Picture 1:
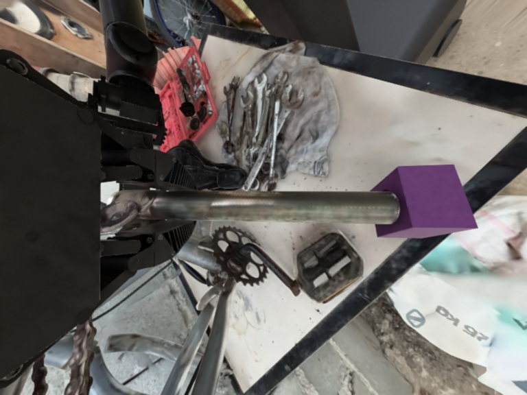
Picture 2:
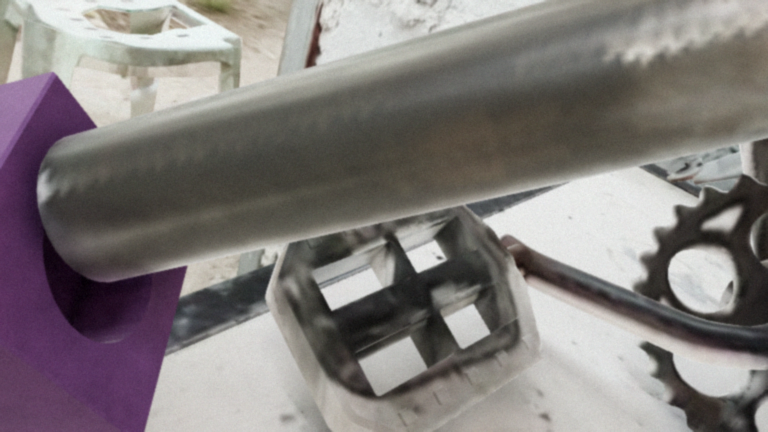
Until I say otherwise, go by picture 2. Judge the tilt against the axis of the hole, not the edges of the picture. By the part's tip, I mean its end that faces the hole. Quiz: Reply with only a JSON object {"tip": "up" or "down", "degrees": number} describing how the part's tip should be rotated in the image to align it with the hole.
{"tip": "up", "degrees": 2}

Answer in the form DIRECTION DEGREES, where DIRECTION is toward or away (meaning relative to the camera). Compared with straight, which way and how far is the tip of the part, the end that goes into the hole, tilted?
away 2

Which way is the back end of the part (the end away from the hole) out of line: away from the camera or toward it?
Toward it

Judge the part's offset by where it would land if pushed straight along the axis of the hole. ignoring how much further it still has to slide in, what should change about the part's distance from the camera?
make it farther

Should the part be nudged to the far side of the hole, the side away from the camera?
Yes

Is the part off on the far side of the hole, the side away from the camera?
No

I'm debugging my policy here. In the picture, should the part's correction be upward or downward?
Downward

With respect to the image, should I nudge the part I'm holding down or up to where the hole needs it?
down
